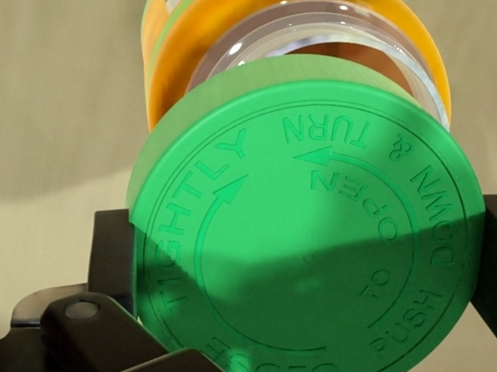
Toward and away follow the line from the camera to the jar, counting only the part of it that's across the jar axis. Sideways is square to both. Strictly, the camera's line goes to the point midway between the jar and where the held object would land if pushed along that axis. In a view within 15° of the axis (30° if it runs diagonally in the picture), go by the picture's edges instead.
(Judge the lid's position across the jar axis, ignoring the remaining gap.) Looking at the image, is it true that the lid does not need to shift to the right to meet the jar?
No

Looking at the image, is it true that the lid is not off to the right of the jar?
Yes

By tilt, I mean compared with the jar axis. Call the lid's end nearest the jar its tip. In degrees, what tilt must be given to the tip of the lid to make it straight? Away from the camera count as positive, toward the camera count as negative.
+1.8°
